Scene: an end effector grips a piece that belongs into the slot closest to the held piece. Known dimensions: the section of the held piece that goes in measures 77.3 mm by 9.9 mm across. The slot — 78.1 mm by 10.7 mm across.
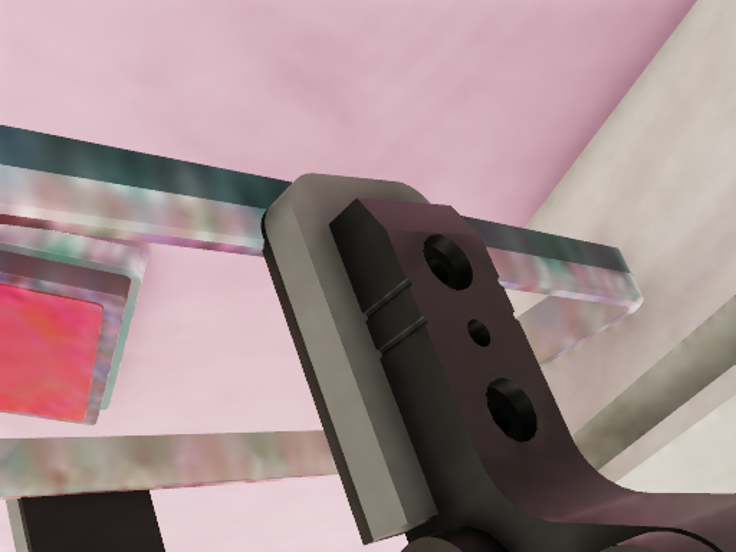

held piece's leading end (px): [476, 378]
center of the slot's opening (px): [621, 421]
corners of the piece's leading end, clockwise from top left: [349, 432], [626, 251], [650, 304], [361, 476]
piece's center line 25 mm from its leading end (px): [378, 372]
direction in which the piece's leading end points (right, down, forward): [0.74, 0.11, 0.66]
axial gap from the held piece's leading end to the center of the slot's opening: 25.9 mm
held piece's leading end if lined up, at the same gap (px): [495, 396]
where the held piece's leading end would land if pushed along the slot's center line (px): [597, 403]

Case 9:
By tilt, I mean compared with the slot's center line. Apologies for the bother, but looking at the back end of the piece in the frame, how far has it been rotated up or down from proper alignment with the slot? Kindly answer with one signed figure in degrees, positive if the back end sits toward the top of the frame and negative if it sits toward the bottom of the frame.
-6°

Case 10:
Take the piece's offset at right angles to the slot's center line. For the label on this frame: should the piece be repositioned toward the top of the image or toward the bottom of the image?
Bottom

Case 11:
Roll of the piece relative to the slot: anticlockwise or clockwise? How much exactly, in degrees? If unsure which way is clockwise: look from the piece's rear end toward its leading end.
1° clockwise

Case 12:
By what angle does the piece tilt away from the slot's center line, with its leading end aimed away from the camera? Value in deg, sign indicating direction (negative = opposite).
26

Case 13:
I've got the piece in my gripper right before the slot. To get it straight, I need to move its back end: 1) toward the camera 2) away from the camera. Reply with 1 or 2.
2

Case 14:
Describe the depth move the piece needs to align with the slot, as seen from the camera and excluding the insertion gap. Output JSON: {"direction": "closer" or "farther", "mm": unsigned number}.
{"direction": "closer", "mm": 9.5}

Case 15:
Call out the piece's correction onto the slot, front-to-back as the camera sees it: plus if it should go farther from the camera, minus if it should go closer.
-9.5 mm
